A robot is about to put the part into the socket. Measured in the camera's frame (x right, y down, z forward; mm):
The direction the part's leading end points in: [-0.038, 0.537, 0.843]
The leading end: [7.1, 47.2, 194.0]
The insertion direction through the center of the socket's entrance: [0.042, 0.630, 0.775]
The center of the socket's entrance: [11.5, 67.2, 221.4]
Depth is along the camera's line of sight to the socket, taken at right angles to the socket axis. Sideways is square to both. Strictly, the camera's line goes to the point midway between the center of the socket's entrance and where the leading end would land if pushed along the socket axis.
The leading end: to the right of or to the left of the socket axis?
Left
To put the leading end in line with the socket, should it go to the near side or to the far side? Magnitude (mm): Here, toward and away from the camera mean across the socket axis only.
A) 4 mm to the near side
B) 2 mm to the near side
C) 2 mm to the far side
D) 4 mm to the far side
C
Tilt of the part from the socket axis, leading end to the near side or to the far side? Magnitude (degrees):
Far side, 6.6°
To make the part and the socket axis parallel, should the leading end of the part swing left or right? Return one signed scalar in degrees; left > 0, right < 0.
-4.6
